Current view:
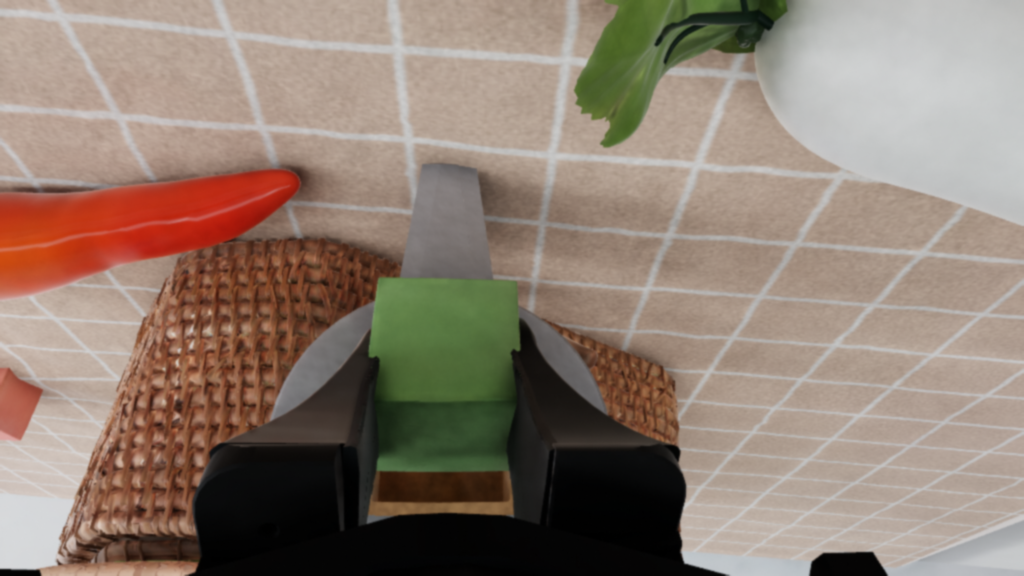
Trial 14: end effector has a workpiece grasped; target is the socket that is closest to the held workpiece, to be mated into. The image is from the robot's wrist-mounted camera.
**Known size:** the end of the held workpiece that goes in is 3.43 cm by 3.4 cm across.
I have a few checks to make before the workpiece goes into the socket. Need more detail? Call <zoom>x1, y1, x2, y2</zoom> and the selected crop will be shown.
<zoom>290, 250, 570, 530</zoom>
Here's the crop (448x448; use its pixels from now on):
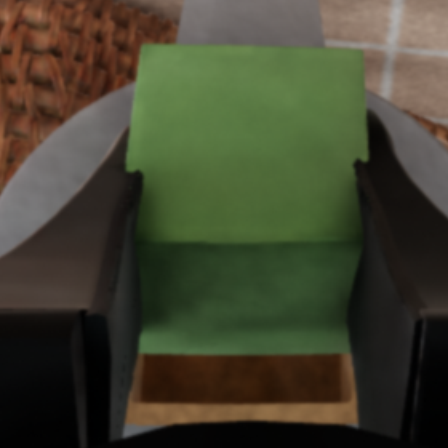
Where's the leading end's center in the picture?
(249, 260)
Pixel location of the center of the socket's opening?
(245, 296)
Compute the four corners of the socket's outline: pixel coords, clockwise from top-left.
(145, 196), (348, 199), (353, 404), (130, 404)
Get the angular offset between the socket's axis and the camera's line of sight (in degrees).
19.3°
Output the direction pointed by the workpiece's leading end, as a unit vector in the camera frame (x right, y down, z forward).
[-0.07, 0.64, 0.76]
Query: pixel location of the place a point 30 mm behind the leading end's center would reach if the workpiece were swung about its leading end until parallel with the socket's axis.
(253, 184)
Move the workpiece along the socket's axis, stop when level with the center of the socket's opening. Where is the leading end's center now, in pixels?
(248, 283)
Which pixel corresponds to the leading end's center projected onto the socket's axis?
(246, 273)
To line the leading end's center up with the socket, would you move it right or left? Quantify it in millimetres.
left, 0.3 mm
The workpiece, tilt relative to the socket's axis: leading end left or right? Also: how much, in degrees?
right, 1.6°
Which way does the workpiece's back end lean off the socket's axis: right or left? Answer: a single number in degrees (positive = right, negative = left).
-1.6
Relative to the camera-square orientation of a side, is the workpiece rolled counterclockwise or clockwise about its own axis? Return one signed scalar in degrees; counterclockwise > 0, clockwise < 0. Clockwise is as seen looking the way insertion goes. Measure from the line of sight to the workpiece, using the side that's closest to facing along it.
-1.3
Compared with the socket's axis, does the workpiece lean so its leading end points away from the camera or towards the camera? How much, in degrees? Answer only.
towards, 9.6°
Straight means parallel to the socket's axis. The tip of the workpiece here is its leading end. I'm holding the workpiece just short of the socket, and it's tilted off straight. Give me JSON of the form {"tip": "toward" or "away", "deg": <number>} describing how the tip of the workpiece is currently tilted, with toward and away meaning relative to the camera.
{"tip": "toward", "deg": 9.6}
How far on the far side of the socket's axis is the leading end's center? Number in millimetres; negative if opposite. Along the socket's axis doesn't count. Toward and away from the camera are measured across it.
2.2
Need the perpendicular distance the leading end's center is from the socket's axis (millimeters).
2.2 mm
